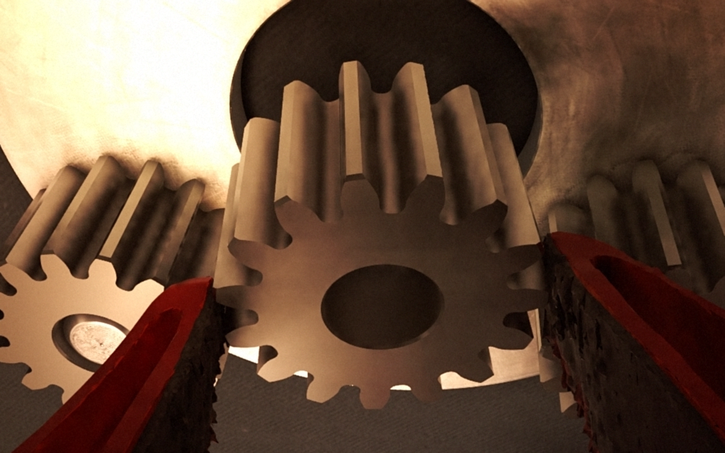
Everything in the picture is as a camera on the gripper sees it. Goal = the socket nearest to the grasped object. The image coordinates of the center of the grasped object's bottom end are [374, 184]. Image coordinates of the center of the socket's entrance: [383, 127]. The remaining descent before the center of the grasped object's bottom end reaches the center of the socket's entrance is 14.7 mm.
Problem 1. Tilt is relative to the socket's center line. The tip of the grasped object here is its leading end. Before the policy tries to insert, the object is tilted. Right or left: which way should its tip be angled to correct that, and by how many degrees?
Right, 7.5 degrees
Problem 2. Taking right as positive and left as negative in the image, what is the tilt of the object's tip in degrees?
-7.5°
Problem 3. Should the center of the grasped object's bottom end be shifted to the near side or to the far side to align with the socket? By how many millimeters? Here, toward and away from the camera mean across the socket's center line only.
0.6 mm to the near side
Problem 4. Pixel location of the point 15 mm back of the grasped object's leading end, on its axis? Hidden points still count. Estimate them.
[378, 251]
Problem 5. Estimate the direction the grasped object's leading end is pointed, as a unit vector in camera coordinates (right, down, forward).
[-0.03, -0.65, 0.76]
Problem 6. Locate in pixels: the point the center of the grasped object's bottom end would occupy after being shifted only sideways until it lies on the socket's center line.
[375, 181]
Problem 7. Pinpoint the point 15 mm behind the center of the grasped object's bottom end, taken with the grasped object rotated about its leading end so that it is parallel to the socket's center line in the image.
[364, 251]
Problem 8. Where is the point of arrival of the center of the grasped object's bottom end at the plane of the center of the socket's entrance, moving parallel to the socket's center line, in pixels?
[382, 129]
